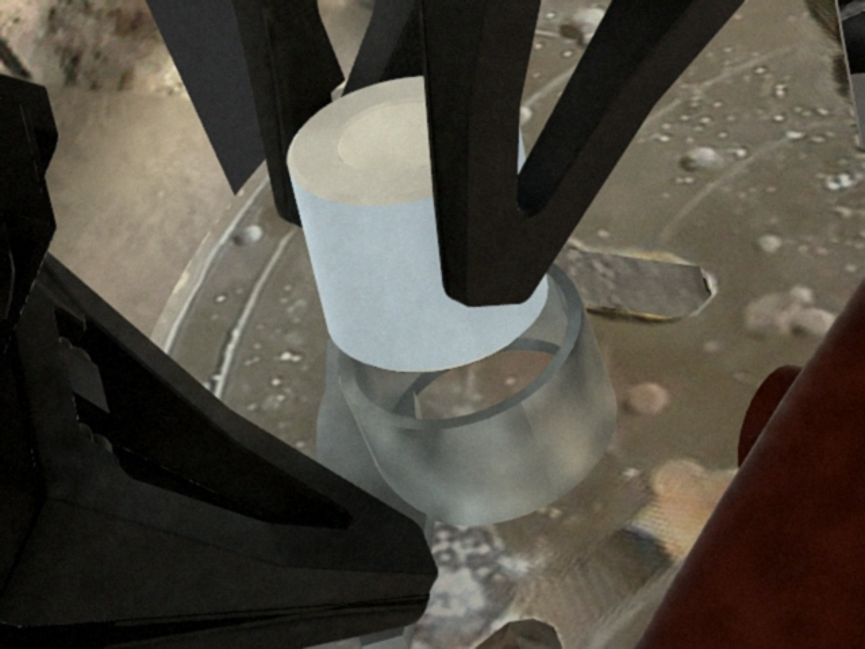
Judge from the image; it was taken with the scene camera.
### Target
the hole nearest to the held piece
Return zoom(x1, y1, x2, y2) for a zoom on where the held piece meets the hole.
zoom(240, 0, 760, 520)
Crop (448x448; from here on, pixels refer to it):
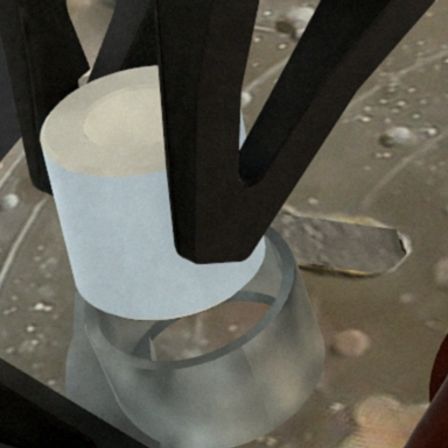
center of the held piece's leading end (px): (170, 266)
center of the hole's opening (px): (188, 288)
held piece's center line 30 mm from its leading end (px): (140, 125)
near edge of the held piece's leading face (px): (193, 319)
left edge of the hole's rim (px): (97, 324)
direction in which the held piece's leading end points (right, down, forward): [0.17, 0.80, 0.57]
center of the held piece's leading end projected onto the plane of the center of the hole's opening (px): (178, 285)
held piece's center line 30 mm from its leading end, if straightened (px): (120, 143)
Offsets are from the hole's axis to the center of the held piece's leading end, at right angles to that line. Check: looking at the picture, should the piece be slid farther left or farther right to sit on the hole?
Farther right
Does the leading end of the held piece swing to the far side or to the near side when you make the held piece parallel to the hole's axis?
far side
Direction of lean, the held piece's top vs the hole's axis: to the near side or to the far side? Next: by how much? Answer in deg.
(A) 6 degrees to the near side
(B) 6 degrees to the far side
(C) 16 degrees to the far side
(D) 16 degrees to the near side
B
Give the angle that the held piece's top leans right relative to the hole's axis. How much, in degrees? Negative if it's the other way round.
8
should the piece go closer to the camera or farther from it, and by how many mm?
closer to the camera, 1.8 mm
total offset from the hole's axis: 2.3 mm
